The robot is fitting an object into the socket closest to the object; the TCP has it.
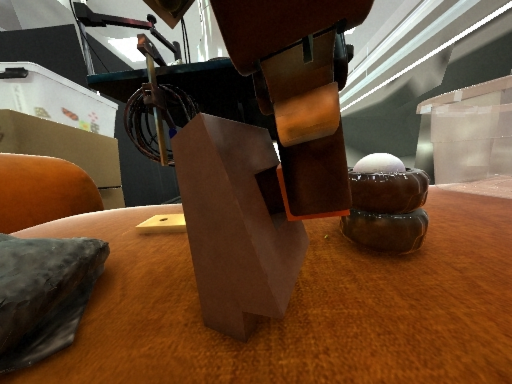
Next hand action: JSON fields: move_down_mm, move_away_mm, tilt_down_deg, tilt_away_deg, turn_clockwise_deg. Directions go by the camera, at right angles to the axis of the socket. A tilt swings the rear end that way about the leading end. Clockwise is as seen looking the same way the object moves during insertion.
{"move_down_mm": 1.8, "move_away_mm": 0.5, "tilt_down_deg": -8, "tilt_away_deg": -13, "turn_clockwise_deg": 10}
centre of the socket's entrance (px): [276, 193]
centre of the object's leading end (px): [284, 187]
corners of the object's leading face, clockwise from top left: [281, 159], [290, 199], [288, 221], [275, 169]
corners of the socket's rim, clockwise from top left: [252, 171], [276, 165], [293, 209], [276, 231]
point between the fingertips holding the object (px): [315, 199]
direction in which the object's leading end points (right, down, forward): [-0.93, 0.16, 0.33]
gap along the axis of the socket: 5.8 mm
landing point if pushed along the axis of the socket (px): [274, 190]
